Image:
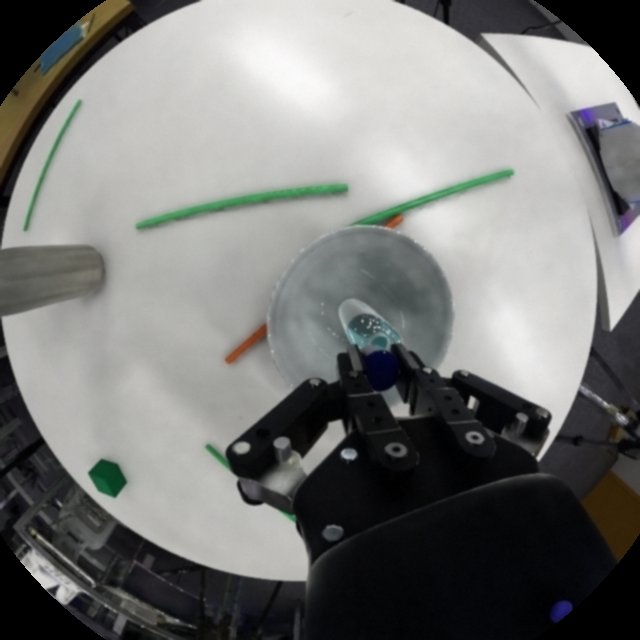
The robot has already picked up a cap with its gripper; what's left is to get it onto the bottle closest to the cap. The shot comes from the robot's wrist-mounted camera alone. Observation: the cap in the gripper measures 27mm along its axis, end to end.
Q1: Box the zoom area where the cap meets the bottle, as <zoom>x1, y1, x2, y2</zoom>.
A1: <zoom>310, 310, 410, 410</zoom>
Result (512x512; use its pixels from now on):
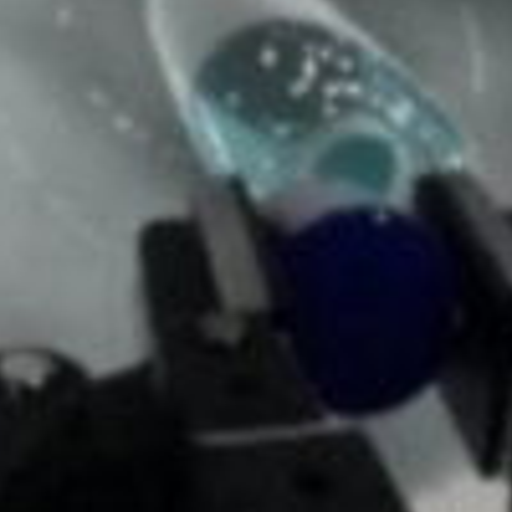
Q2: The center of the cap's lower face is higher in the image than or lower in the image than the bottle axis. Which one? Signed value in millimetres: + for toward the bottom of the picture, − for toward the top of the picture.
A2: +7.6
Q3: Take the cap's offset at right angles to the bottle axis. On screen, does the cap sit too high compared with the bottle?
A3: No
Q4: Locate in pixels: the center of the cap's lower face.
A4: x=314, y=267
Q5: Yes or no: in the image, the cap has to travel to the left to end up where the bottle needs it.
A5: No
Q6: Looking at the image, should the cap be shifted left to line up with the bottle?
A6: No
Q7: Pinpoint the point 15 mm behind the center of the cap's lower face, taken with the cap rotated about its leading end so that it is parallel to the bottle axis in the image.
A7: x=338, y=312
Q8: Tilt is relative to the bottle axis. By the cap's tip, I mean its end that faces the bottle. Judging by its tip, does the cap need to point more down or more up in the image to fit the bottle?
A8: up
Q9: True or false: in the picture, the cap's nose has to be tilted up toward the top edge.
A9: True
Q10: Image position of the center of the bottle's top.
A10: x=348, y=166
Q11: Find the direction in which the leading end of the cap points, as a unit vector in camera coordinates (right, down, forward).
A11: [-0.01, -0.05, 1.00]
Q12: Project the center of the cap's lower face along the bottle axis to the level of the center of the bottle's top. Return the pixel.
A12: x=288, y=218
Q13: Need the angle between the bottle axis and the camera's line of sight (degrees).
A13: 21 degrees
